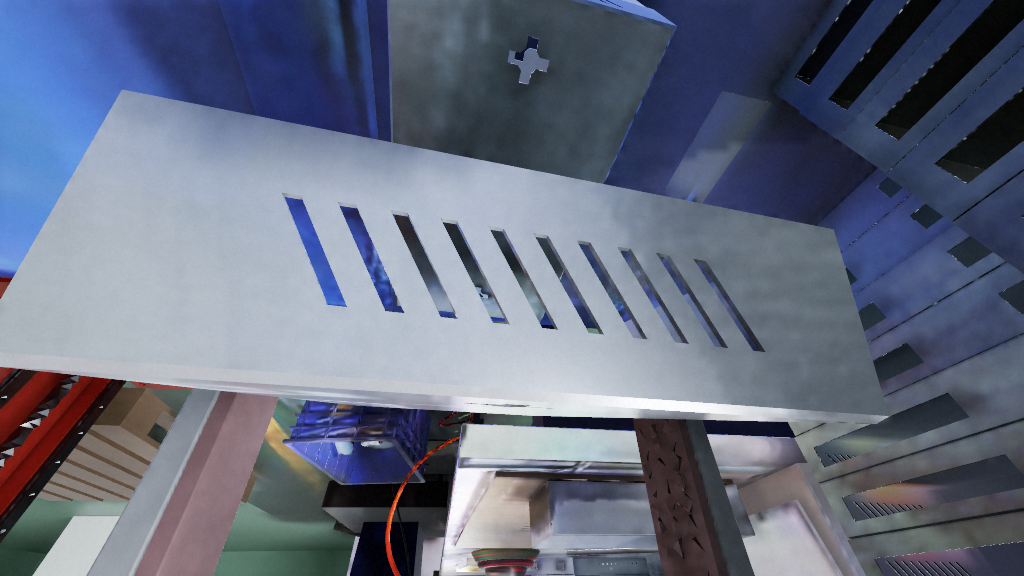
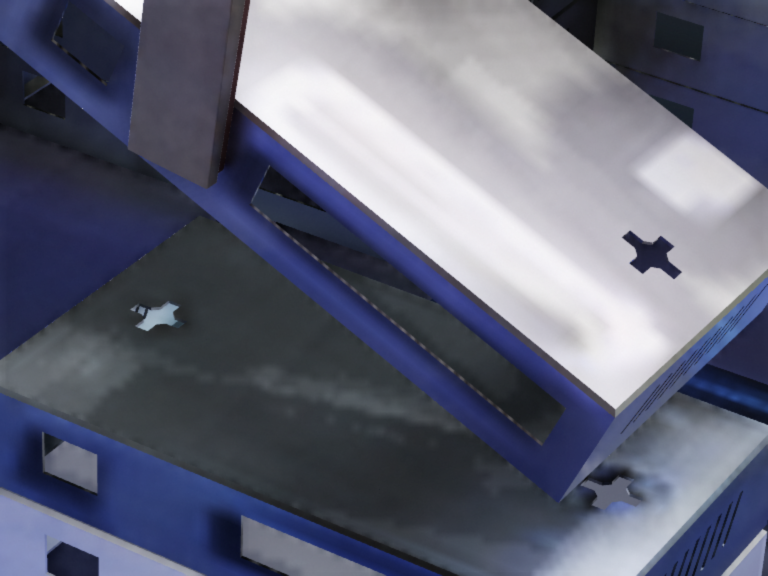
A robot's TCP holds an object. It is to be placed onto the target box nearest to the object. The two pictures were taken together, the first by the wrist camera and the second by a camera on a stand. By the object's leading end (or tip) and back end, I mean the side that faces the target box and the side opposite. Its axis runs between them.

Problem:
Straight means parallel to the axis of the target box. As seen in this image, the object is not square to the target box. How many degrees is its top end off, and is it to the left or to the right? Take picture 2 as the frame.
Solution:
20 degrees, to the right

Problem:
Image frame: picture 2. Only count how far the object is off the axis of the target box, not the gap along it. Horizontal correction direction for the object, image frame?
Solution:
right

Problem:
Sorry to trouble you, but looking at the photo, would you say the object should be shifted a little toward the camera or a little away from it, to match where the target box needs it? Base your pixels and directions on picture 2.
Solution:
away

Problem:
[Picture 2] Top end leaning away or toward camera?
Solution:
toward

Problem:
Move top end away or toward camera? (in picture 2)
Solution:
away
